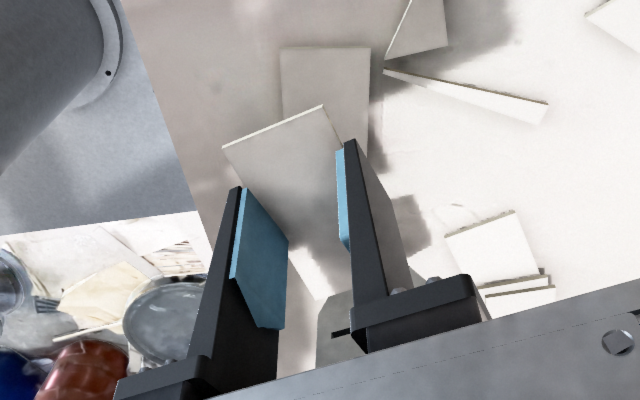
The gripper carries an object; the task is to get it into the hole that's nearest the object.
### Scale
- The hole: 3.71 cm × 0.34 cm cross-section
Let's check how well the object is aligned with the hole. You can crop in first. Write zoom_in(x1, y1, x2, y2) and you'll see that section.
zoom_in(180, 0, 540, 360)
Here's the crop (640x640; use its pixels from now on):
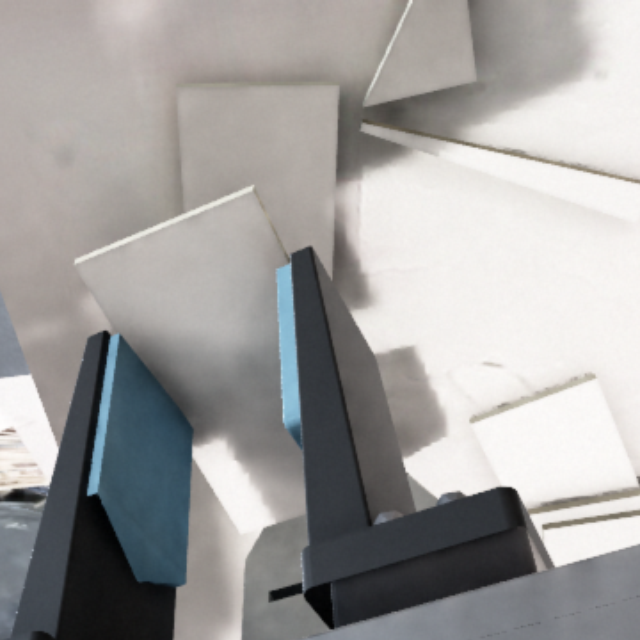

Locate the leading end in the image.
(317, 506)

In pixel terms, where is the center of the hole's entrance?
(342, 576)

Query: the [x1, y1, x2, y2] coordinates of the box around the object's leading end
[240, 478, 397, 534]

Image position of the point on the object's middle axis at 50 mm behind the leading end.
(215, 322)

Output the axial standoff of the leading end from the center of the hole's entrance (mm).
25.3 mm

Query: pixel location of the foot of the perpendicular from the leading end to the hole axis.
(300, 501)

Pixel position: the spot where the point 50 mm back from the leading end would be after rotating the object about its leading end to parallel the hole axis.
(217, 326)

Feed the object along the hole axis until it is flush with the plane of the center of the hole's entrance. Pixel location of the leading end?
(359, 582)

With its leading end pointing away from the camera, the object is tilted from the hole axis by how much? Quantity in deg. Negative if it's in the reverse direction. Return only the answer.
-2

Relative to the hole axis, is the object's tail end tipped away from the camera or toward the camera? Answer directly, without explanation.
Away

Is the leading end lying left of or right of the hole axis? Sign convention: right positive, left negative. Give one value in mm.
2.6

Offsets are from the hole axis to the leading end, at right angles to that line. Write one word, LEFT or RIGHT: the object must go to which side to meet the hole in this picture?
LEFT

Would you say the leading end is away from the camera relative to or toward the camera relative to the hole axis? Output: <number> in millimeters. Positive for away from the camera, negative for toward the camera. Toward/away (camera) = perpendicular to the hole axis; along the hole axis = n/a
-4.3

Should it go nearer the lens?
No

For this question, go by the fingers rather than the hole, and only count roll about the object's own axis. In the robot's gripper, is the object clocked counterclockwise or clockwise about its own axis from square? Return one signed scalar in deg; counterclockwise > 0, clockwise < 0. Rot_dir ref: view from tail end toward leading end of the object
2
